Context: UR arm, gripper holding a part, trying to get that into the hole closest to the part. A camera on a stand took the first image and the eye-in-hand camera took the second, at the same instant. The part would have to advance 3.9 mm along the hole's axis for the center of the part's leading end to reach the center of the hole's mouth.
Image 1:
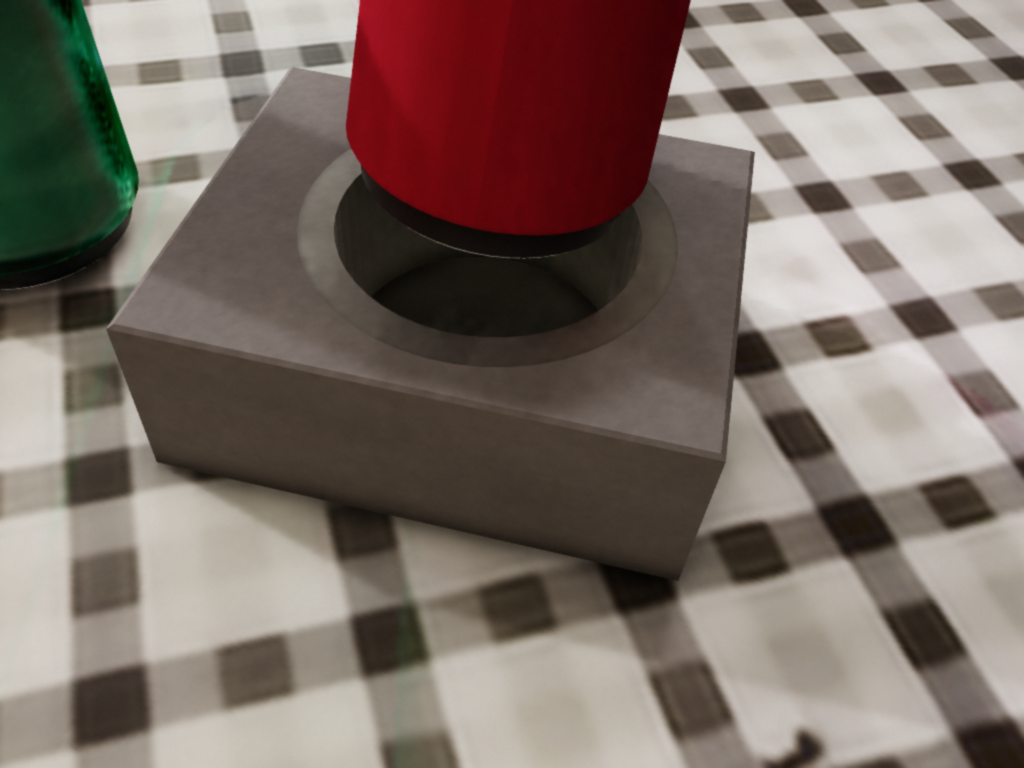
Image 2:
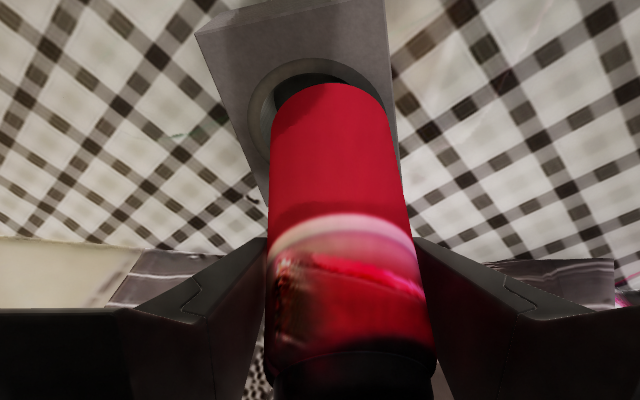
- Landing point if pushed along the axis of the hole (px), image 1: [491, 199]
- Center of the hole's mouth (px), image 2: [316, 129]
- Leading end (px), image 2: [329, 129]
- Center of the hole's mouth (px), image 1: [489, 225]
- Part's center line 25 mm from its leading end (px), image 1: [517, 41]
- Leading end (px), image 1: [492, 181]
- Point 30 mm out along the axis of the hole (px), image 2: [307, 167]
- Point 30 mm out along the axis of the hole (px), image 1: [498, 65]
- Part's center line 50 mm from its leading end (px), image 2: [336, 209]
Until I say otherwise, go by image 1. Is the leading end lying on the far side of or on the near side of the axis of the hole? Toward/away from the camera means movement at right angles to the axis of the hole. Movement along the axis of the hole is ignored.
Far side
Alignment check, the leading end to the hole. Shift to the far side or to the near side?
Near side
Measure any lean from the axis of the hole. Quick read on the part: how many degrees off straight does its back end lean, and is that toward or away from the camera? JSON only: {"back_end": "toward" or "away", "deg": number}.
{"back_end": "away", "deg": 6}
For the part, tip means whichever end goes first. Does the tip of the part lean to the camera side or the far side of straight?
It leans to the camera side, by 6°.
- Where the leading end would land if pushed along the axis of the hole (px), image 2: [330, 124]
